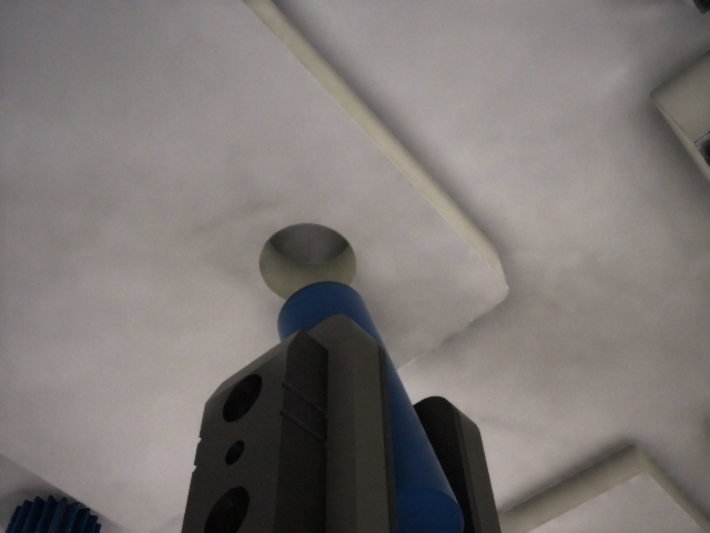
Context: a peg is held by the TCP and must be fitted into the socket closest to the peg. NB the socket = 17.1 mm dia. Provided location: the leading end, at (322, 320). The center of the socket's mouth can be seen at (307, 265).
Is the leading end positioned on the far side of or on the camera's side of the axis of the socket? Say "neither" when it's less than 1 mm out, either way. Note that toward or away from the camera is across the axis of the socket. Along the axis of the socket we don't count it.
far side

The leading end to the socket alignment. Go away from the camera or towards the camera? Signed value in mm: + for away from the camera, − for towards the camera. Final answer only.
-3.6

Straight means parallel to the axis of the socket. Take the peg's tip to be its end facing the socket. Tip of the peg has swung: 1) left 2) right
1

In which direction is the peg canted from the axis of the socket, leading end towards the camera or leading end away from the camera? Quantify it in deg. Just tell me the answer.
away, 7°

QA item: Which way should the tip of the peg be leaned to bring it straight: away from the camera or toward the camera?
The tip should be leaned 7° toward the camera.

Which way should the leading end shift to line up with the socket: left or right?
left

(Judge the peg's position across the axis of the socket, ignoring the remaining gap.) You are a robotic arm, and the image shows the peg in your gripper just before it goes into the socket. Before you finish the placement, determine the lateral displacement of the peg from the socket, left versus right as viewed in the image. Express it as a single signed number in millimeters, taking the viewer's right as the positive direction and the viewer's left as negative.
+3.0 mm
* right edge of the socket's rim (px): (355, 267)
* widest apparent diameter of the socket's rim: 96 px
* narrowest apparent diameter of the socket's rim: 80 px
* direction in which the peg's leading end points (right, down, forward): [-0.22, -0.46, 0.86]
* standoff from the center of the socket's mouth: 11.1 mm
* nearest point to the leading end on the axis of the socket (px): (305, 302)
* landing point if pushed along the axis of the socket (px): (323, 282)
